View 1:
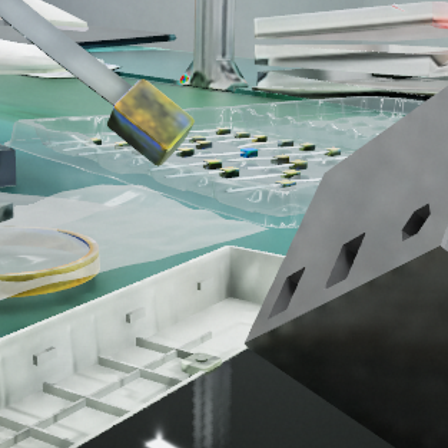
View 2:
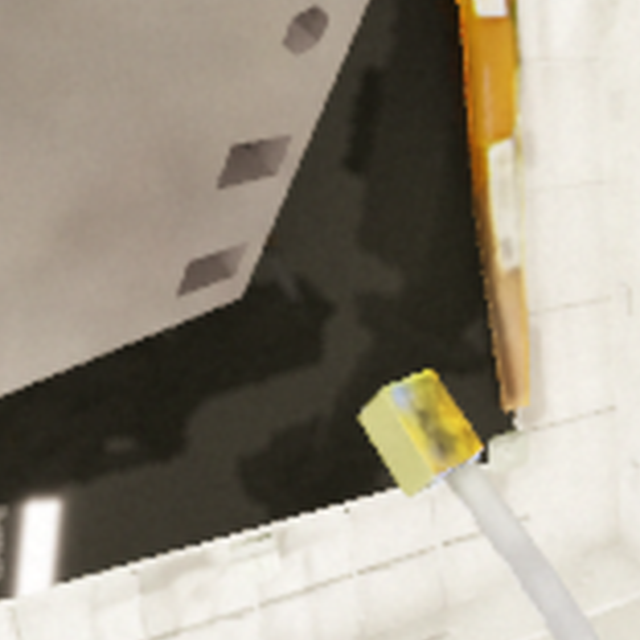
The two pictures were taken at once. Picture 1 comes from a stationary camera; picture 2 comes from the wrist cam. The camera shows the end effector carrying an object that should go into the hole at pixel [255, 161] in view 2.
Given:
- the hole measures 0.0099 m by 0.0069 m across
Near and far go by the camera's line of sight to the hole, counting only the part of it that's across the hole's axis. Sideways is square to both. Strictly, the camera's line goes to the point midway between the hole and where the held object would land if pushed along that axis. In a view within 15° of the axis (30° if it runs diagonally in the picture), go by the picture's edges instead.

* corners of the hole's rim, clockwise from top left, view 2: (231, 145), (294, 133), (276, 175), (214, 190)
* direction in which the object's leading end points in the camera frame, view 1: [0.78, 0.63, 0.02]
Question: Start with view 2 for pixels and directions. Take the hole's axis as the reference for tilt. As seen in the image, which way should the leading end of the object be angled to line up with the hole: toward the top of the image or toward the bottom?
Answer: bottom
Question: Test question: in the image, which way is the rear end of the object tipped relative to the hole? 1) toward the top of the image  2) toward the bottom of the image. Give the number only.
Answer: 2
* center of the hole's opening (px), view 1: (344, 261)
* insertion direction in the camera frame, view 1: [0.79, 0.56, 0.25]
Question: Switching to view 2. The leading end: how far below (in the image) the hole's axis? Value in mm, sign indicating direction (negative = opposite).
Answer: 8.5
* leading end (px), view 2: (395, 389)
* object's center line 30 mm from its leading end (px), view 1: (35, 29)
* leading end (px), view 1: (178, 144)
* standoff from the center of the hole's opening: 32.4 mm
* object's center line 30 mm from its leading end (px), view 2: (542, 624)
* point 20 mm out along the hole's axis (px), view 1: (248, 190)
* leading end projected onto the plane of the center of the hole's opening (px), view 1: (329, 254)
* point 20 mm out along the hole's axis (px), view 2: (369, 264)
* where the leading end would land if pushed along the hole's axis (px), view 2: (209, 214)
